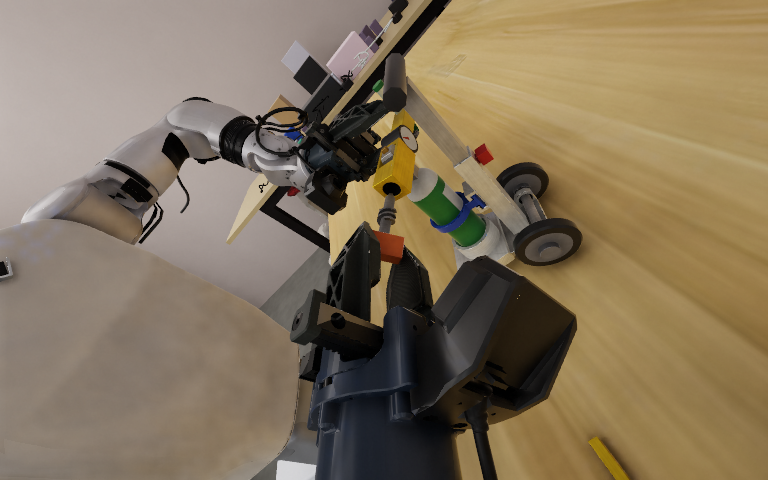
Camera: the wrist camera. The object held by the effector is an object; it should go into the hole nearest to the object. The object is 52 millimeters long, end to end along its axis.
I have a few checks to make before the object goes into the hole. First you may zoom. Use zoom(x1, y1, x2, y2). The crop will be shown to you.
zoom(330, 140, 430, 240)
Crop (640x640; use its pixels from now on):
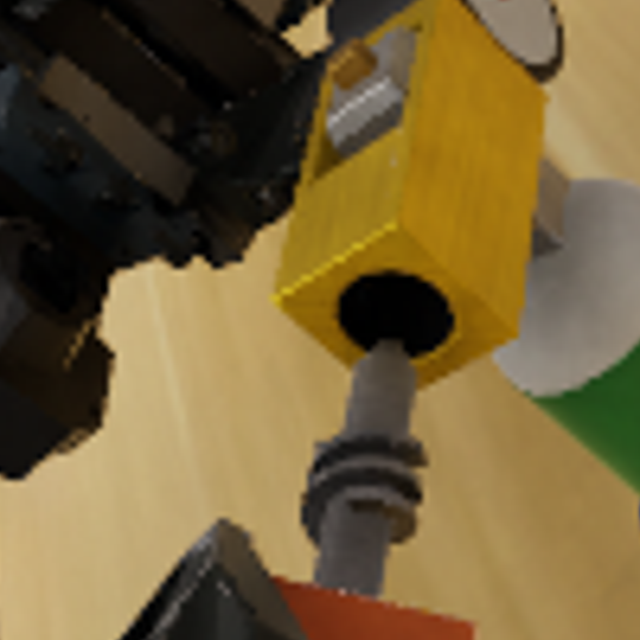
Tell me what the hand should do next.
It's lined up and straight, so push it straight in.
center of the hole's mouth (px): (393, 318)
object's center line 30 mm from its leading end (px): (350, 564)
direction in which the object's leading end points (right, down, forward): [0.15, -0.81, 0.57]
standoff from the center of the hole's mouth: 2 mm
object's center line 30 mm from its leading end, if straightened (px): (353, 561)
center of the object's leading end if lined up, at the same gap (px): (391, 333)
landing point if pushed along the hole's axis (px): (393, 331)
